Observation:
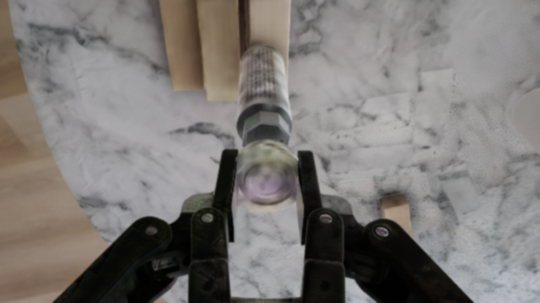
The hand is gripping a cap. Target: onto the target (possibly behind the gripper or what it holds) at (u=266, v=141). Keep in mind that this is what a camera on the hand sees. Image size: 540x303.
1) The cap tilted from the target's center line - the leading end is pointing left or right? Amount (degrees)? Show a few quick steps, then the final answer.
Leading end at x=266, y=165
10 mm back along its center line: x=266, y=178
If it were straight, that would be at x=267, y=179
The difference has a component of 0.5 px left
At about 2.27 px/mm, that's 0.5 / 2.27 = 0.2 mm
Its back end leans asin(0.2 / 10) = 1° that way, so its leading end points right
=> 1 degree right
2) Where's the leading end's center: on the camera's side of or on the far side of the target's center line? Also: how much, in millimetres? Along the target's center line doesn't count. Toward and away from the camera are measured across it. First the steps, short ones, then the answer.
Leading end at x=266, y=165, target at x=266, y=141
Gap along the axis ≈ 15.1 mm
Pushed straight on, it lands at x=265, y=145
Its miss has a component of 4.2 px away from the camera
Scale that way ≈ 1.64 px/mm
Offset = 4.2 / 1.64 = 2.6 mm
=> 2.6 mm to the far side
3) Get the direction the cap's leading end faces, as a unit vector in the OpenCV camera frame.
[-0.01, -0.56, 0.83]
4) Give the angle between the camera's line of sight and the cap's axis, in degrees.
36
